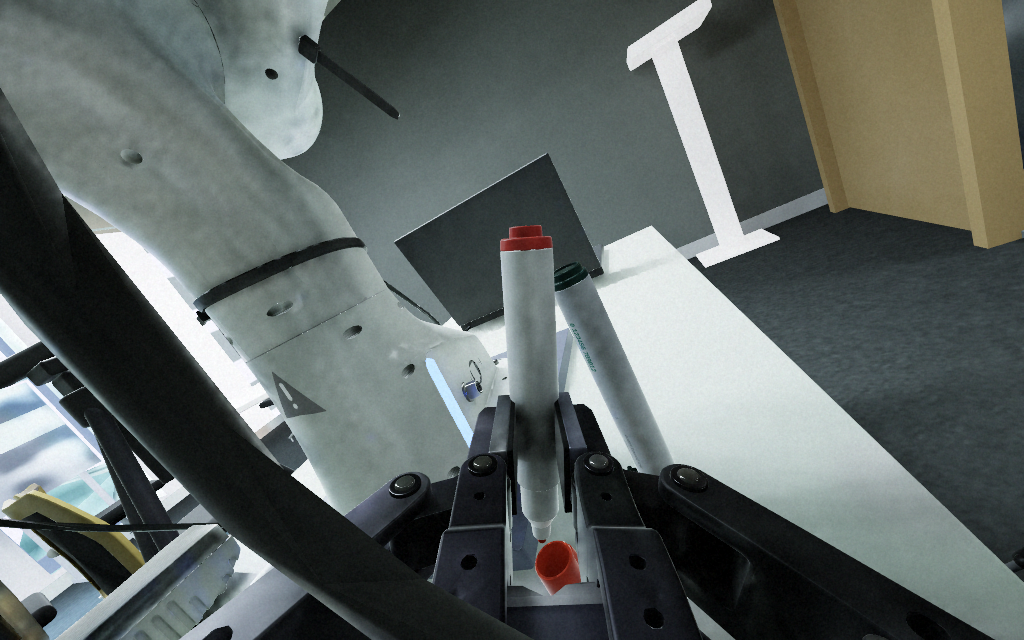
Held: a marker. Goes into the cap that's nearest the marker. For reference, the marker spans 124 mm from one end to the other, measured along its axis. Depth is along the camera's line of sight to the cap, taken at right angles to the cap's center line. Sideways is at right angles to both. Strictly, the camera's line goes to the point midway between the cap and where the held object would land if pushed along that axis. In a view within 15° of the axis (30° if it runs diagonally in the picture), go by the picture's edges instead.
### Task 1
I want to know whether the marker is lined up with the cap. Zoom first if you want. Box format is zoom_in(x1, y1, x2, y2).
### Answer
zoom_in(470, 470, 610, 610)
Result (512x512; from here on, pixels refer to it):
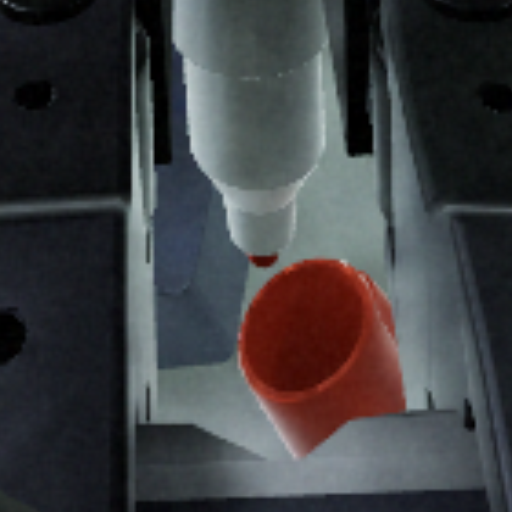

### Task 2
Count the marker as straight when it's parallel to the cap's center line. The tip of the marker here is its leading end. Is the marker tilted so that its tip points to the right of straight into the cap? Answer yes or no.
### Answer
no

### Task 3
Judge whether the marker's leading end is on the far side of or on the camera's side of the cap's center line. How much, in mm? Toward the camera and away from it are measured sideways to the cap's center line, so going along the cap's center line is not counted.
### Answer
0.1 mm to the far side
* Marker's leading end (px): (263, 261)
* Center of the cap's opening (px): (304, 326)
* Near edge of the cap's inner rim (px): (334, 374)
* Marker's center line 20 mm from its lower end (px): (255, 106)
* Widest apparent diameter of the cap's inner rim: 139 px
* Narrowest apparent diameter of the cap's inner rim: 106 px
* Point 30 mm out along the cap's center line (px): (182, 131)
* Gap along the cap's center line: 10.2 mm
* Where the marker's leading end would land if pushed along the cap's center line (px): (303, 325)
